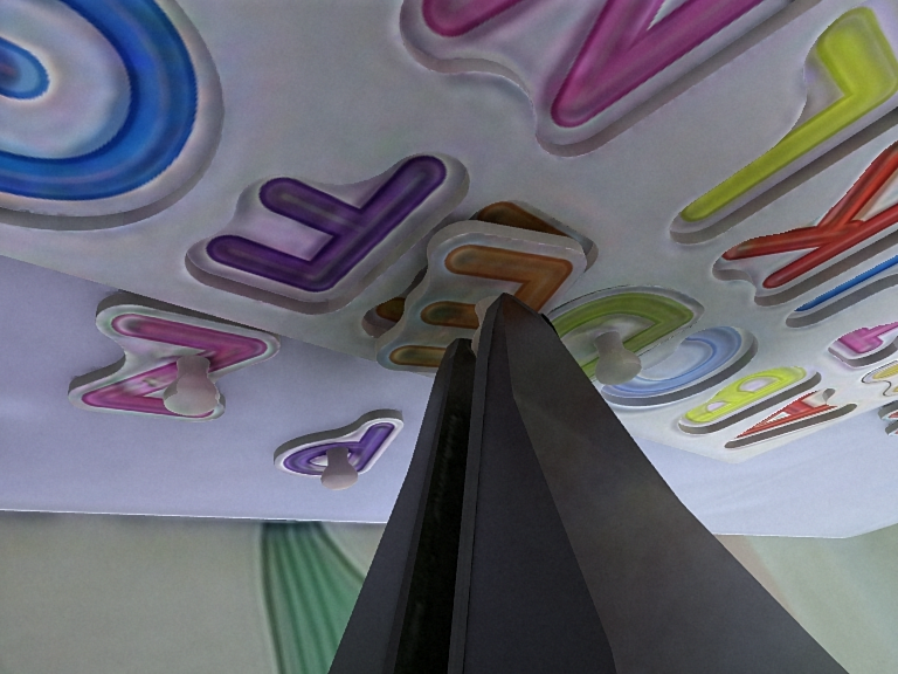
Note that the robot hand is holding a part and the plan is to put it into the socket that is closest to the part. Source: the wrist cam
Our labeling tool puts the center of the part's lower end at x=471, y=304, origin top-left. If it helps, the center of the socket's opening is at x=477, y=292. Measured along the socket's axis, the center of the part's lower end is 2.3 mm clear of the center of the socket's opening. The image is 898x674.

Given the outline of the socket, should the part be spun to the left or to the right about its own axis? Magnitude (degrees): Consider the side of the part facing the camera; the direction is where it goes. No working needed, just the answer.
18° right
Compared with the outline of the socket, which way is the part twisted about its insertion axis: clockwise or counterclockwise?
It's twisted counterclockwise.
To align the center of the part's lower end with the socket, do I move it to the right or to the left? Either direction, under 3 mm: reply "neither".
neither
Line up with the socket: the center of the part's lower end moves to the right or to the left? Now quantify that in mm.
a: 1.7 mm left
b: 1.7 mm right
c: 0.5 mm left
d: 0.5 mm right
b
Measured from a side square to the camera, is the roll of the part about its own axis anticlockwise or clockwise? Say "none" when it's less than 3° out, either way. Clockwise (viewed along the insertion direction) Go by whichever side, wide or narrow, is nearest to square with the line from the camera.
Clockwise
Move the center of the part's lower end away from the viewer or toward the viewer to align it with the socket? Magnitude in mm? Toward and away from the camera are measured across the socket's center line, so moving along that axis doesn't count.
0.3 mm toward
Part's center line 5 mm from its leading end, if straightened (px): x=476, y=324
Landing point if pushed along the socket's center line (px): x=469, y=295
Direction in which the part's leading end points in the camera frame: [-0.17, -0.83, 0.53]
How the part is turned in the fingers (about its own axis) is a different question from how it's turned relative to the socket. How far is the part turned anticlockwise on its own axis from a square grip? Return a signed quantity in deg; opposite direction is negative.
15
